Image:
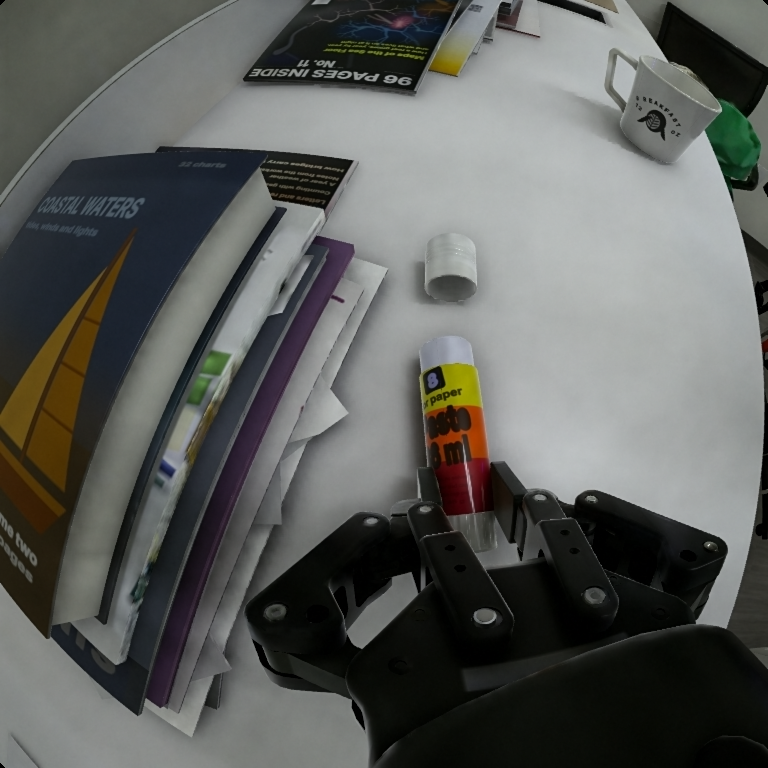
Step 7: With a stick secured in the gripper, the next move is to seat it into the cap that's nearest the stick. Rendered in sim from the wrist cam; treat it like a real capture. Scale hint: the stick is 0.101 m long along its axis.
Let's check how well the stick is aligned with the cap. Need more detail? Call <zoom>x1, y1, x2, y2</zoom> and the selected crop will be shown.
<zoom>270, 240, 620, 590</zoom>
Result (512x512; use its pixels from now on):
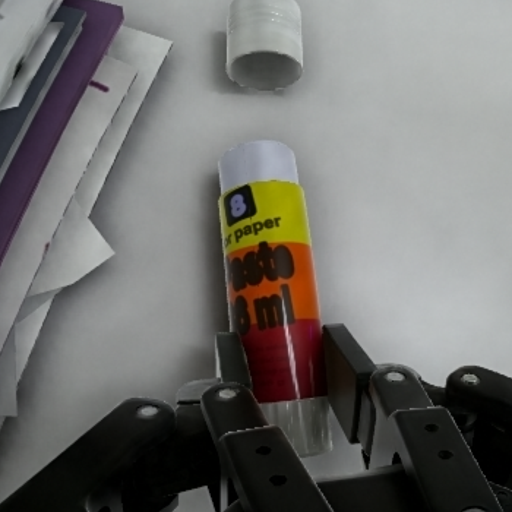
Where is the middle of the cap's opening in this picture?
(264, 71)
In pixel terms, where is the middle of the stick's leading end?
(255, 154)
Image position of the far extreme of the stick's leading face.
(255, 168)
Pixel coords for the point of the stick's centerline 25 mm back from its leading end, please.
(264, 222)
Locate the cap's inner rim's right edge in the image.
(300, 72)
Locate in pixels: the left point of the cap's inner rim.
(228, 71)
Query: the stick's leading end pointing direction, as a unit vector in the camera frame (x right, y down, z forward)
[-0.06, -0.94, 0.33]
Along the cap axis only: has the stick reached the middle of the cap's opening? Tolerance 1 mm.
no
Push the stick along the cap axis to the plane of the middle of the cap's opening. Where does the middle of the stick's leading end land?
(256, 72)
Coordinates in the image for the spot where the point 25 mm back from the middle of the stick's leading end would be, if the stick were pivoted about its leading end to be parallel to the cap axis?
(253, 223)
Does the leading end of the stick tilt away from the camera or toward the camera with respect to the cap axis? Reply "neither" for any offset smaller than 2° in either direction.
neither
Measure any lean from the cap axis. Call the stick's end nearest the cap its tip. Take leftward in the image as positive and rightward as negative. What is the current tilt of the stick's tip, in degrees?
8°
